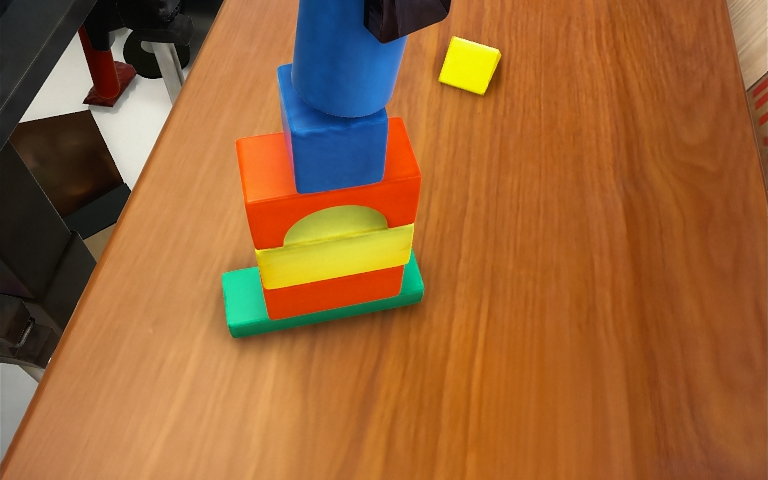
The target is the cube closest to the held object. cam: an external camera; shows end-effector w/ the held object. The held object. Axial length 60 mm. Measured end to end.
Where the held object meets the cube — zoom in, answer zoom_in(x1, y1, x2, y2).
zoom_in(230, 0, 470, 240)
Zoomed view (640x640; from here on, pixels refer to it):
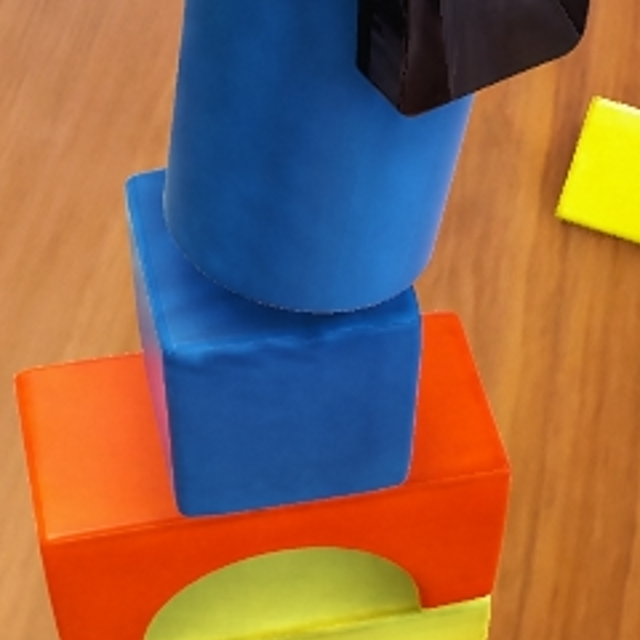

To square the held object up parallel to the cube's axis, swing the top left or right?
Left

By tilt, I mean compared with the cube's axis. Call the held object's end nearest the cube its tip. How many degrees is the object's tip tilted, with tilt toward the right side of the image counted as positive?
-8°
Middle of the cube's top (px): (269, 240)

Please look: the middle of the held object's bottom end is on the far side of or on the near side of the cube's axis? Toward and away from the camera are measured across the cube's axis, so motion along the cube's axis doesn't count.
Near side

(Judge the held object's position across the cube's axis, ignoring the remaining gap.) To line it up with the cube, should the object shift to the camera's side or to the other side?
the other side
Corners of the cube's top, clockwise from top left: (120, 167), (367, 137), (427, 318), (161, 356)
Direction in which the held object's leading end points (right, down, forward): [-0.19, 0.60, 0.78]
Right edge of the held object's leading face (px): (432, 239)
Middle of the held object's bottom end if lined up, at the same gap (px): (269, 216)
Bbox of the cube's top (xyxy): [120, 137, 427, 356]

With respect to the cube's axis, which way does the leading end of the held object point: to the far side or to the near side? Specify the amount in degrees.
4 deg to the near side

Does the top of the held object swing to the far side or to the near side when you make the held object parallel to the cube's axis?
Near side
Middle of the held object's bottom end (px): (299, 224)
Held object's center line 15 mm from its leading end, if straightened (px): (298, 115)
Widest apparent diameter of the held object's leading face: 273 px
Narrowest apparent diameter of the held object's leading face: 171 px
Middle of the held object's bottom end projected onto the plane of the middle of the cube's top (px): (299, 249)
